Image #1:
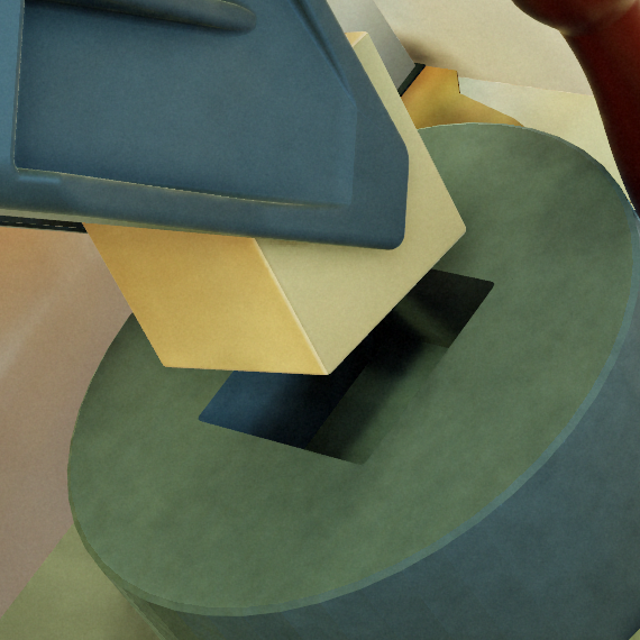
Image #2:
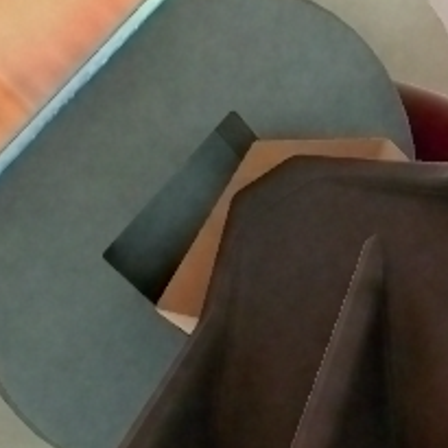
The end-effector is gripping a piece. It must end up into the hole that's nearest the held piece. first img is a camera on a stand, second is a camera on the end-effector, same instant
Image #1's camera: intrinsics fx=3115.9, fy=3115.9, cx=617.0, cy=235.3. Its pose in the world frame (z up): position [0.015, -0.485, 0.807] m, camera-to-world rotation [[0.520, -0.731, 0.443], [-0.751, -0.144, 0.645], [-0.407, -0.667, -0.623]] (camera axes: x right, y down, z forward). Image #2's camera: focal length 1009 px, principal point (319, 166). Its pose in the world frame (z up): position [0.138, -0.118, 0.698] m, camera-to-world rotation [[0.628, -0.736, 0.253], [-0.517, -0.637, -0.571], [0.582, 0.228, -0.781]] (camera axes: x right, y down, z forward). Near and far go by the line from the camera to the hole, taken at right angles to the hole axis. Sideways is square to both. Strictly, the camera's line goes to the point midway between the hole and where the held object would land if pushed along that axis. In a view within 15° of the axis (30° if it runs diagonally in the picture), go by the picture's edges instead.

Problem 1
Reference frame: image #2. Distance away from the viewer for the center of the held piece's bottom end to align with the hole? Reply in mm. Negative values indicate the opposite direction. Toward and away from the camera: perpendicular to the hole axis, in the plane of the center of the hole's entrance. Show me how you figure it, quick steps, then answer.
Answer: Image #2: leading end at (272, 275), hole at (226, 240)
Image #1: leading end at (315, 299), hole at (345, 351)
Let g be the gap along the axis, d the offset away from image #2's camera, and s the offset downward in image #2
s ≈ 1.2 mm
In image #2 it looks 8.7 mm out along the axis: 0.58 g + 0.81 d - 0.01 s = 8.7
In image #1 it looks 7.3 mm out along the axis: 0.79 g - 0.46 d - 0.4 s = 7.3
Solving: g = 11.4 mm, d = 2.6 mm
Answer: -2.6
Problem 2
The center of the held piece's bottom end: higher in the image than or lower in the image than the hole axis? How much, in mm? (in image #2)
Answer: Lower, 1.2 mm
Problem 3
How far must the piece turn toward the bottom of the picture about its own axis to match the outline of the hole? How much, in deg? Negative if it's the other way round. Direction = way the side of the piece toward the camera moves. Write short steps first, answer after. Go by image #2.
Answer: Across its leading end, its midline runs from (224, 360) to (316, 195)
Matched to the hole, that would run from (219, 356) to (321, 200)
So it's rolled about 5° toward the bottom of the picture
Answer: -5
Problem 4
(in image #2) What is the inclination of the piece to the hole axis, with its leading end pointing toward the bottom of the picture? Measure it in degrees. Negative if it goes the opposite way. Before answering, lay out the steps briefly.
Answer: Leading end at (272, 275)
10 mm back along its center line: (313, 281)
If it were straight, that would be at (310, 297)
The difference has a component of 15.0 px toward the top of the picture
At about 7.02 px/mm, that's 15.0 / 7.02 = 2.1 mm
Its back end leans asin(2.1 / 10) = 12° that way, so its leading end points toward the bottom of the picture
Answer: 12
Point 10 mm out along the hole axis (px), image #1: (307, 299)
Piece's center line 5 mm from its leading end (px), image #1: (298, 267)
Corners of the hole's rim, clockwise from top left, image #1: (328, 246), (496, 282), (363, 465), (195, 419)
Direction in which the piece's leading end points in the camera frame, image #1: [0.38, 0.81, 0.45]
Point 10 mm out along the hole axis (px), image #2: (260, 259)
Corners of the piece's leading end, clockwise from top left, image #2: (253, 139), (373, 247), (290, 407), (152, 308)
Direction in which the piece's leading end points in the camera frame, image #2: [-0.63, -0.01, 0.78]
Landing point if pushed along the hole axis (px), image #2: (233, 253)
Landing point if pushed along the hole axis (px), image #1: (358, 358)
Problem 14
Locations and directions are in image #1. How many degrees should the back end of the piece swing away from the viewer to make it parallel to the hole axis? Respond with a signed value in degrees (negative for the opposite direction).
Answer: -11
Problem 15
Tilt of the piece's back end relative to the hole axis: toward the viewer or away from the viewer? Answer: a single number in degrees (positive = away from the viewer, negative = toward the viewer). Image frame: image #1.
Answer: 11
